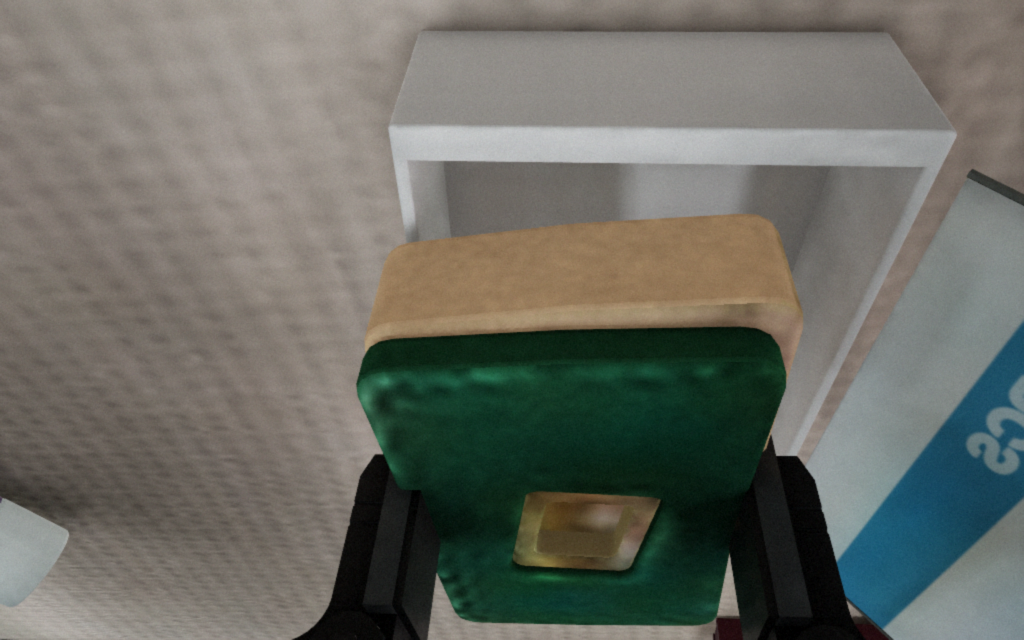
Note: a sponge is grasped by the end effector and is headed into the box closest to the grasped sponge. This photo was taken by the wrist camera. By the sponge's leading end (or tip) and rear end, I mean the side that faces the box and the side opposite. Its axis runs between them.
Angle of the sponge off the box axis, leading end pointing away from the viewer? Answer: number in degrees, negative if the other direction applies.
-1
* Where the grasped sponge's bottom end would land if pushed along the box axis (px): (576, 394)
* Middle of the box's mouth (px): (625, 391)
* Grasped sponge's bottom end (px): (576, 411)
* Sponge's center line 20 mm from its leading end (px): (576, 490)
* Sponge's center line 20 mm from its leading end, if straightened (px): (576, 490)
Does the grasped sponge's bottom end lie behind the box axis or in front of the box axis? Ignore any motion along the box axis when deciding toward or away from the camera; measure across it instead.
Behind
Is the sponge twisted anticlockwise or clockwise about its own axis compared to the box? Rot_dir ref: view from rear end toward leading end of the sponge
Anticlockwise
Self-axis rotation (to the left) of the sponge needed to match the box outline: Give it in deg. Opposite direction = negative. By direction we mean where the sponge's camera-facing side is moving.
-5
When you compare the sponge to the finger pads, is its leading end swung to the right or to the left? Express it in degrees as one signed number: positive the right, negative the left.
0
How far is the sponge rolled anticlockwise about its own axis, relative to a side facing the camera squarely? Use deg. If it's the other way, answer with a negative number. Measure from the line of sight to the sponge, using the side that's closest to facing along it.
2
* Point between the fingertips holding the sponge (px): (580, 458)
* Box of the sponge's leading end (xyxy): [361, 207, 782, 526]
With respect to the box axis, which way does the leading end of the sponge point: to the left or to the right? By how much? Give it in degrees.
0°
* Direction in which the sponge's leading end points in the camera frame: [0.06, -0.74, 0.67]
